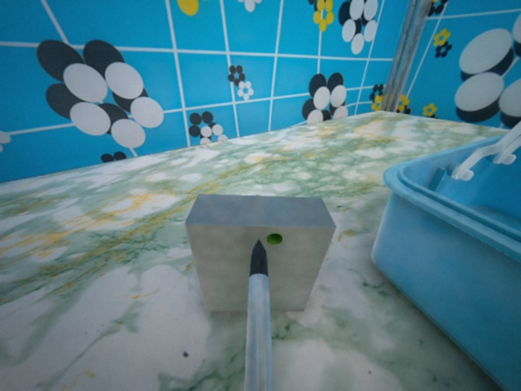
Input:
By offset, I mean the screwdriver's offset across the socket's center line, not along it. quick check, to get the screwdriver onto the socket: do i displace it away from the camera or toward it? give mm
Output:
away from the camera, 6.4 mm
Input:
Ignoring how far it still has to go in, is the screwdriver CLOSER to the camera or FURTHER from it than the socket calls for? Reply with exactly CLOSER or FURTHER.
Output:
CLOSER
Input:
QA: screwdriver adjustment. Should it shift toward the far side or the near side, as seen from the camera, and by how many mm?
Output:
Far side, 6.4 mm
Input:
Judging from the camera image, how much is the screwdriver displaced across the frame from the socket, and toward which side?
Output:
6.3 mm toward the left
